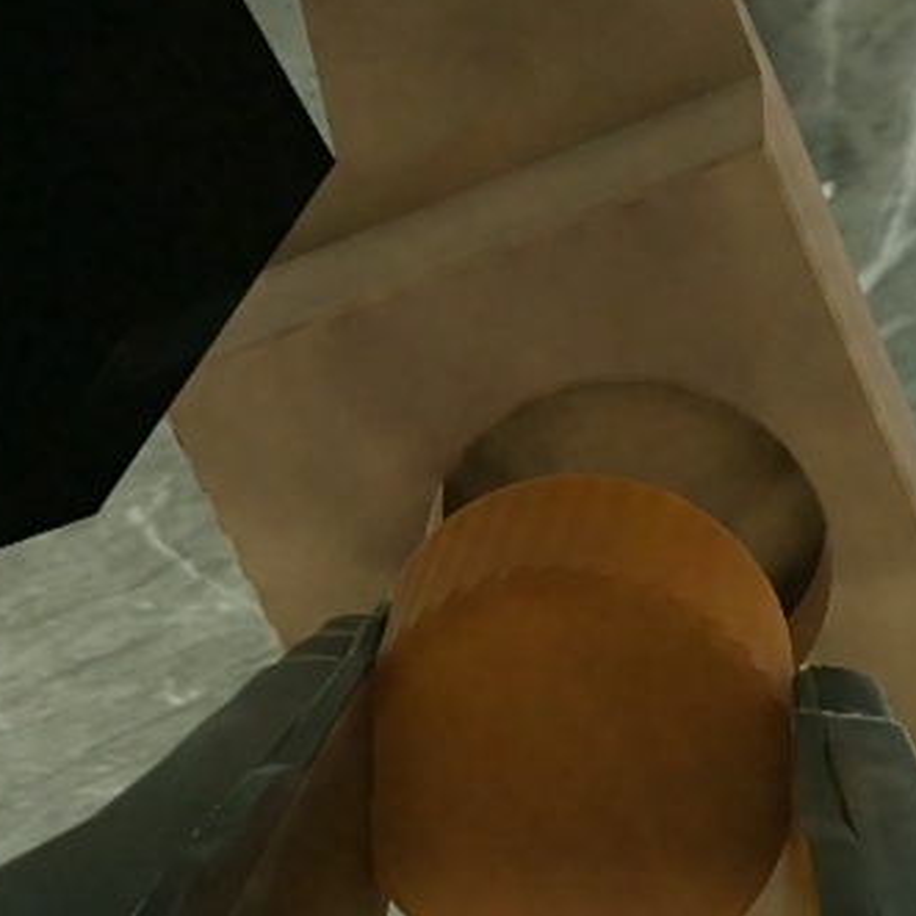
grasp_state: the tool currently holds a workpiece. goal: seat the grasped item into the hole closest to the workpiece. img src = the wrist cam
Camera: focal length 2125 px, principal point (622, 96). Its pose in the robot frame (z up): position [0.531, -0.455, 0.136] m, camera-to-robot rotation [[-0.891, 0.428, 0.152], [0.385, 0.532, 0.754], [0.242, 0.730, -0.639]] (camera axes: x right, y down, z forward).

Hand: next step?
Swing the workpiece's rear end 3° away from the camera, pivoting on its leading end. Move the workpiece 2.2 mm right and 3.0 mm toward the camera. Then push it straight in.

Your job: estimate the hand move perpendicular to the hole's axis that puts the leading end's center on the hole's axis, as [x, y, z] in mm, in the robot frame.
[-3.4, -1.0, -0.8]

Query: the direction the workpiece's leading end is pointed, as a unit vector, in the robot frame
[0.04, 0.66, -0.75]

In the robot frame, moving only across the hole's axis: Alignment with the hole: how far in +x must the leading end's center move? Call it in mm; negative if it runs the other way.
-3.4

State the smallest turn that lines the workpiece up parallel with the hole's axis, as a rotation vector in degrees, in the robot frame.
[-3, 2, 1]

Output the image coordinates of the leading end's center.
(583, 673)

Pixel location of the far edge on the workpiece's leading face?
(560, 863)

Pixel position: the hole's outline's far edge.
(604, 748)

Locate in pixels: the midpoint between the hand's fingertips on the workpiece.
(580, 600)

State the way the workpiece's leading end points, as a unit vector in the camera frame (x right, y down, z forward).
[0.04, -0.18, 0.98]

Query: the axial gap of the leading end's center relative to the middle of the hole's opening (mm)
10.4 mm

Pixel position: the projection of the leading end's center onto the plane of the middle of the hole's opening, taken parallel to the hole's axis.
(593, 600)

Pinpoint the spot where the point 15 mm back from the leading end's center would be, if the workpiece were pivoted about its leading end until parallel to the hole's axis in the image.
(566, 797)
